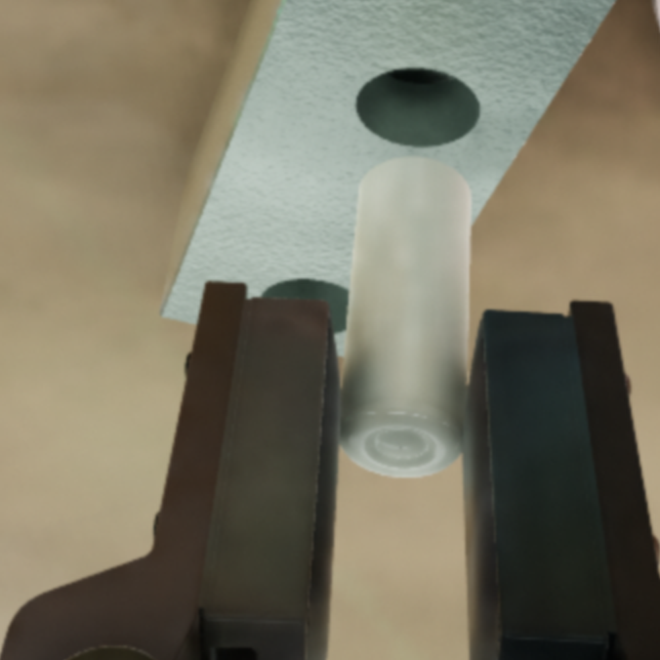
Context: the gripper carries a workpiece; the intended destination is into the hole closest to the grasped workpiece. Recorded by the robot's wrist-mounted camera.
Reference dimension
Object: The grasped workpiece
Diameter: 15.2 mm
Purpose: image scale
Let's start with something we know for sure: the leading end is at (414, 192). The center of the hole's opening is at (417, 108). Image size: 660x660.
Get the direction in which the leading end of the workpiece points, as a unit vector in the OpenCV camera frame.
[0.07, -0.65, 0.75]
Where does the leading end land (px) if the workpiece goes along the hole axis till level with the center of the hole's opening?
(419, 116)
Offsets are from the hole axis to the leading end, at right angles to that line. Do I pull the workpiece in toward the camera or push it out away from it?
Pull it in toward the camera, 1.7 mm.
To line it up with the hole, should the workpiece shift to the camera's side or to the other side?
the camera's side
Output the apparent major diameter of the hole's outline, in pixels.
124 px
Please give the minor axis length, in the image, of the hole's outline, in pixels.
78 px
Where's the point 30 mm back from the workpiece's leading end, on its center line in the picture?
(404, 381)
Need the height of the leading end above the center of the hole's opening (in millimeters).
13.3 mm
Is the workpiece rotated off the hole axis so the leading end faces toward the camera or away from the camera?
Away
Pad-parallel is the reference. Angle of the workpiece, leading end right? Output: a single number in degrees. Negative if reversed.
+2
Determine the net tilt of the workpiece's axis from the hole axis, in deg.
5 degrees
